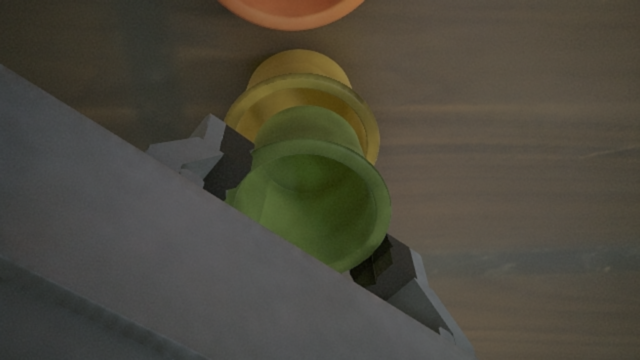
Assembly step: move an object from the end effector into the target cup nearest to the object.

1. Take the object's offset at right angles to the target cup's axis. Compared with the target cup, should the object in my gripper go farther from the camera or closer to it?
It should go farther from the camera.
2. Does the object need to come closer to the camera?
No.
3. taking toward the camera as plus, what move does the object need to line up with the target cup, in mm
-0.8 mm
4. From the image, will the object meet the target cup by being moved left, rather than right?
Yes
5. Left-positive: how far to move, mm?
2.2 mm
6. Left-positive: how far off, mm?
-2.2 mm
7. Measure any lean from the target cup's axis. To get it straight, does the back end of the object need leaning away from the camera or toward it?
Away from the camera
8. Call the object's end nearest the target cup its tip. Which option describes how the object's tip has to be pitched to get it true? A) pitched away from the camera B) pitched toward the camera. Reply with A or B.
B
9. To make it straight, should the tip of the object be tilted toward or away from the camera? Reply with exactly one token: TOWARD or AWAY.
TOWARD
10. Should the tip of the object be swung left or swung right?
It should be swung left.
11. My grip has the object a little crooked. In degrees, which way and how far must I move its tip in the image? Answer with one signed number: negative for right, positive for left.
2°
